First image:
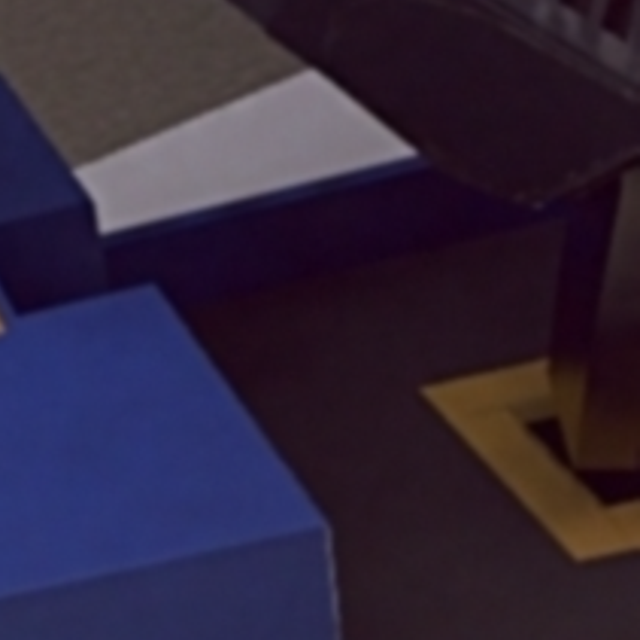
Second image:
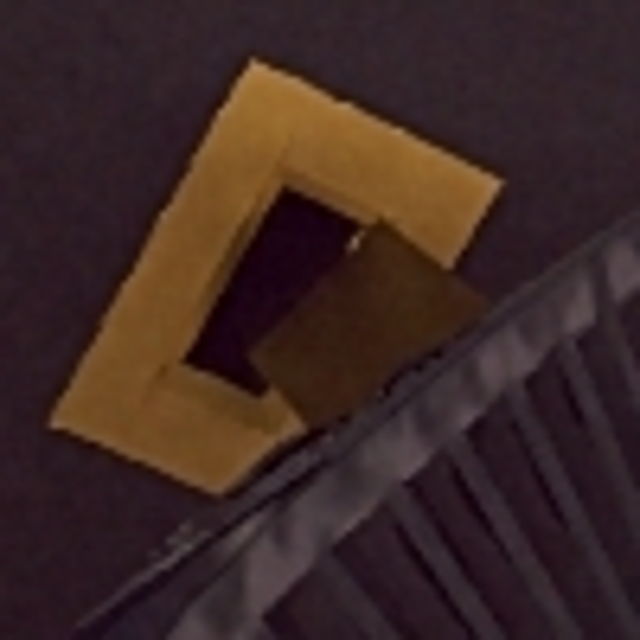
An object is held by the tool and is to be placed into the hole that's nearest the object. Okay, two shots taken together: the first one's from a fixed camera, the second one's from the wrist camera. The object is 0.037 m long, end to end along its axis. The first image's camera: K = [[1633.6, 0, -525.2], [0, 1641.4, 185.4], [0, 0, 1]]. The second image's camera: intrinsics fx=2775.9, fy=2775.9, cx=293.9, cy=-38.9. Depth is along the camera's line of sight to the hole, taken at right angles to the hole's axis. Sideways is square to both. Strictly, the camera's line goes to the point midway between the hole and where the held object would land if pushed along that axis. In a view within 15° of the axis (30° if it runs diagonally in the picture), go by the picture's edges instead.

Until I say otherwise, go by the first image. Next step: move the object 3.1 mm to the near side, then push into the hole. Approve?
Not yet. That move goes the wrong way. Tilt the object's tail end 4 degrees left and 8 degrees to the far side, pivoting on its leading end. Turn it 19 degrees counterclockwise, as seen from its tail end. Move the object 3.1 mm to the far side. Then guide it straight in.
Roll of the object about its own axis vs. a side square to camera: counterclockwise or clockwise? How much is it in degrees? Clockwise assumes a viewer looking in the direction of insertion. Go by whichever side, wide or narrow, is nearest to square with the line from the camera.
counterclockwise, 14 degrees
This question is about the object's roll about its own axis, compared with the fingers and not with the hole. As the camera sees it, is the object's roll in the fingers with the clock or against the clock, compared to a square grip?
with the clock
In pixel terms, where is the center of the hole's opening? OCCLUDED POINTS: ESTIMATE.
[597, 443]
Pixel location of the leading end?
[589, 419]
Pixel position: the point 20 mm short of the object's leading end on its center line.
[608, 239]
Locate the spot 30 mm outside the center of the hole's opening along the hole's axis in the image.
[592, 143]
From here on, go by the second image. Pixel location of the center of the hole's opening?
[276, 302]
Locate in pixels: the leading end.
[338, 311]
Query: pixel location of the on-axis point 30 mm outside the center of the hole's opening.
[373, 529]
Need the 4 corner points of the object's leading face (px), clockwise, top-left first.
[381, 217], [430, 267], [295, 405], [245, 356]
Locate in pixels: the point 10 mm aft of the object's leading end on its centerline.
[386, 356]
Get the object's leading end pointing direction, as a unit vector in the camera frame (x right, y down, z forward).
[-0.25, -0.13, 0.96]
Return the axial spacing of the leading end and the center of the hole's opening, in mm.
4.9 mm
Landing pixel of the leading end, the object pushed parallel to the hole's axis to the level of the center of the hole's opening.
[323, 280]
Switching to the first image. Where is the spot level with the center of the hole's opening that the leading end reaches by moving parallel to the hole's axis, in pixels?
[590, 465]
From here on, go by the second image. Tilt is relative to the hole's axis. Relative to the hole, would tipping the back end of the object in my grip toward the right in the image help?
No
